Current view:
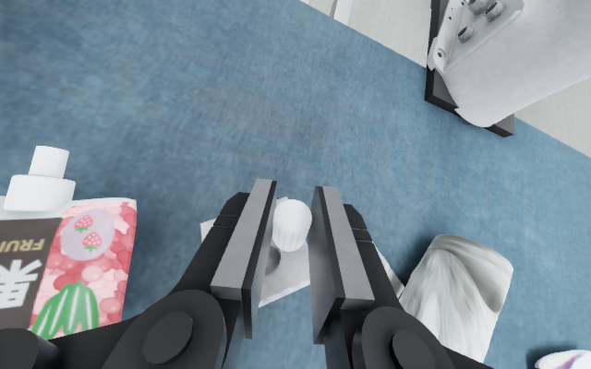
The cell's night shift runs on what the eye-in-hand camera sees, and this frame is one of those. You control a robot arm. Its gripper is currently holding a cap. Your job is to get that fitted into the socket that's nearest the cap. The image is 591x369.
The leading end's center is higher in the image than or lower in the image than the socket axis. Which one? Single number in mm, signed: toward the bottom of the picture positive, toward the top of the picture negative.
-2

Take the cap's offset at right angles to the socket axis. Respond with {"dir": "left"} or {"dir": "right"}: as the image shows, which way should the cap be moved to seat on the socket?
{"dir": "left"}

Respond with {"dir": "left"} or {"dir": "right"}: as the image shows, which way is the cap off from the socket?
{"dir": "right"}

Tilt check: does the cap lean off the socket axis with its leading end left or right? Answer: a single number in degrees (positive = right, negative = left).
-4

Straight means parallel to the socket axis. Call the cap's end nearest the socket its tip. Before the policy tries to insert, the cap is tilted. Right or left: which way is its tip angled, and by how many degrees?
Left, 4 degrees

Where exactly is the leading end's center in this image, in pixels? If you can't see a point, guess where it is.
x=288, y=236

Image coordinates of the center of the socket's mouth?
x=263, y=256

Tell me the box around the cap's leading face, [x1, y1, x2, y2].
[272, 222, 304, 252]

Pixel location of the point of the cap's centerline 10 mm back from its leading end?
x=290, y=225

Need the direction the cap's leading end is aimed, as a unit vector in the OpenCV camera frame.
[-0.11, 0.65, 0.75]

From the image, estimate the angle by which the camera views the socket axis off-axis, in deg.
15

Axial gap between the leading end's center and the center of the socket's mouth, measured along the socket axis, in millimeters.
24 mm

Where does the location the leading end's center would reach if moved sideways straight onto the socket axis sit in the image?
x=256, y=241

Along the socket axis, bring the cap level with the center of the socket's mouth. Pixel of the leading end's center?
x=288, y=252
